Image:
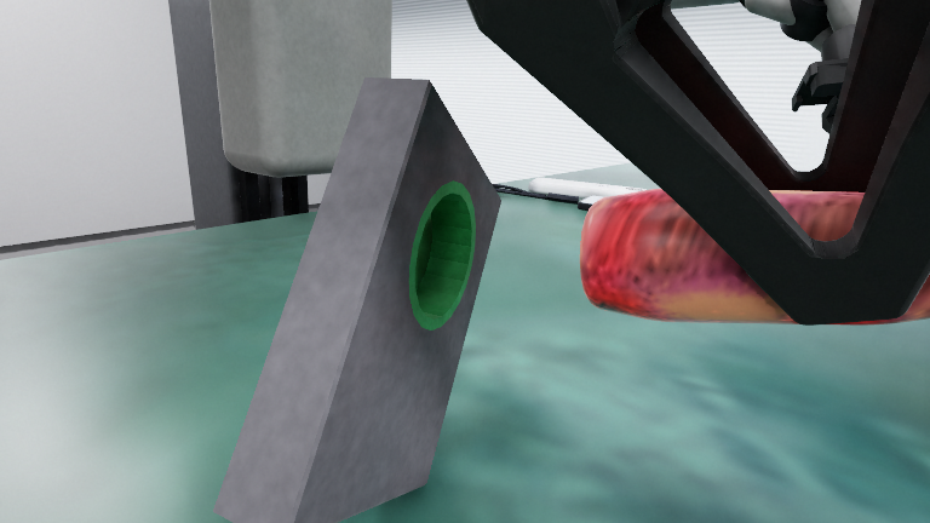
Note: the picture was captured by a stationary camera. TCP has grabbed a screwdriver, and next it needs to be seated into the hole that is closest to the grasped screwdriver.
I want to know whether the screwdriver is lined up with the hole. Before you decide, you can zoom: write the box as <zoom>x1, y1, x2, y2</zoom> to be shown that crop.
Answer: <zoom>360, 50, 760, 450</zoom>
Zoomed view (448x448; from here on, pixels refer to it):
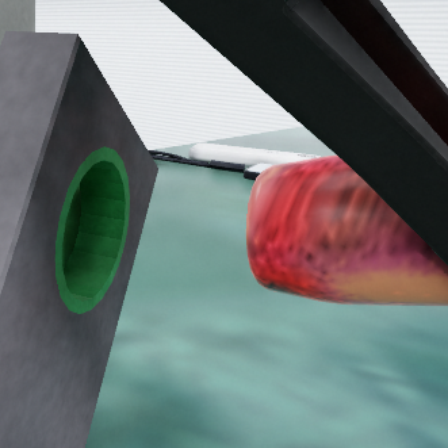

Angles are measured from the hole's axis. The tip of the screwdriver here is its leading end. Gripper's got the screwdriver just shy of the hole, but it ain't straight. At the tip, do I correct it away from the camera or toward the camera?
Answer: Toward

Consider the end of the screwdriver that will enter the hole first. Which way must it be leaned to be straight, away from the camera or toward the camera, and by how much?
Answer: Toward the camera, 10°

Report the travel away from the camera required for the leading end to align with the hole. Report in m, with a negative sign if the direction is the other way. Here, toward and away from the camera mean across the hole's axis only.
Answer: -0.0105

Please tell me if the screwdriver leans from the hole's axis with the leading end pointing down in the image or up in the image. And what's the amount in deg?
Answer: down, 8°
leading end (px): (260,227)
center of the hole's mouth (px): (97,231)
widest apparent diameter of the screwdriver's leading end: 117 px
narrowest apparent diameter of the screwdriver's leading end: 33 px
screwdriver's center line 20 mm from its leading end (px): (362,230)
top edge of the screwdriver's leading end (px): (262,169)
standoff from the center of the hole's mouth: 0.0331 m
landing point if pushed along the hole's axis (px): (120,204)
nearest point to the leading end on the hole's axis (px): (248,259)
